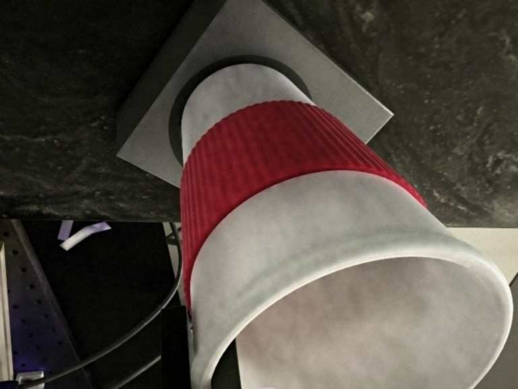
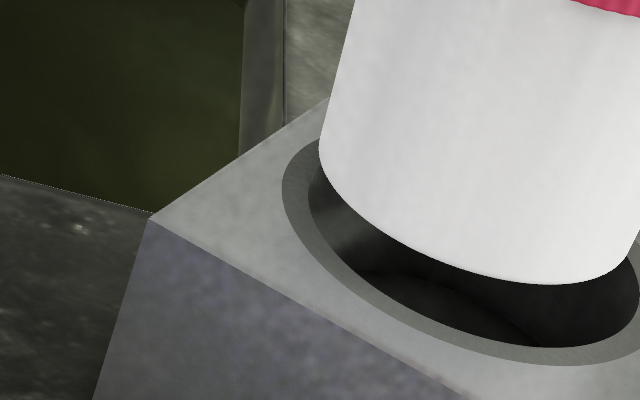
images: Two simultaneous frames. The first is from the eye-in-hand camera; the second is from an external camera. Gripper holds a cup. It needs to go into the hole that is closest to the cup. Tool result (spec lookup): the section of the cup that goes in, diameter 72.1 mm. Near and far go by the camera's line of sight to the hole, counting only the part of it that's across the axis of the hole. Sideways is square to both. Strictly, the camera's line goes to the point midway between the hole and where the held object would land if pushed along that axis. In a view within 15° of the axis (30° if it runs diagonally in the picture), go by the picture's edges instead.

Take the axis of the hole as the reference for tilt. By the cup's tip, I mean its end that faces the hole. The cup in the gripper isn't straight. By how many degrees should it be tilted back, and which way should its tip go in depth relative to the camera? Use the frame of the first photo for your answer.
2.1°, tip toward the camera
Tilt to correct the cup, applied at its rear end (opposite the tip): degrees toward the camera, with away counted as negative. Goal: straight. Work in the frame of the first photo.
-2.1°
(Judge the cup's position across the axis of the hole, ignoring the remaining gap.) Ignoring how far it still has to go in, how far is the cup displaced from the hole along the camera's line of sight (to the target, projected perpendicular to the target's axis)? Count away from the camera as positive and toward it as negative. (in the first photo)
-6 mm
